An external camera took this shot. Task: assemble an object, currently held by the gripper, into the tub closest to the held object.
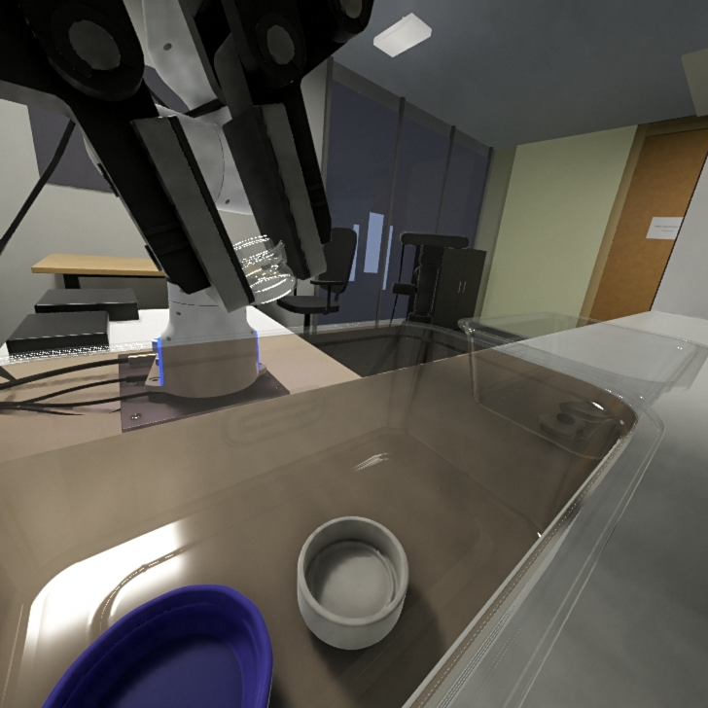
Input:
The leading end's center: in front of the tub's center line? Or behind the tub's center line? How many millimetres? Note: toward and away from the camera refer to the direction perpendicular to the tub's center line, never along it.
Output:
Behind, 15.1 mm

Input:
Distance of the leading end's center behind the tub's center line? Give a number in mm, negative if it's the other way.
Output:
15.1

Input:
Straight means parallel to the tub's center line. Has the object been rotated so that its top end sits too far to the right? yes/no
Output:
no

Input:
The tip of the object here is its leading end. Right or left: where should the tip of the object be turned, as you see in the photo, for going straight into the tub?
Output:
left

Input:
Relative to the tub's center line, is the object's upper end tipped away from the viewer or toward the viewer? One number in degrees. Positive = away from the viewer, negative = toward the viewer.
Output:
-17

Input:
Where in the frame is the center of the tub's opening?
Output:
[342, 389]

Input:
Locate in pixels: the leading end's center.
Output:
[268, 289]

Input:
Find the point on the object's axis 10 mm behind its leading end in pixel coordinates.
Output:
[253, 255]

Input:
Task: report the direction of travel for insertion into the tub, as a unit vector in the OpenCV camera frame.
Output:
[-0.11, 0.96, 0.28]

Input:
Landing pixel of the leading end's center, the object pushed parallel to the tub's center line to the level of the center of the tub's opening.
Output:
[267, 365]

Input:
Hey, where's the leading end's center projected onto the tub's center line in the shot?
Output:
[350, 306]
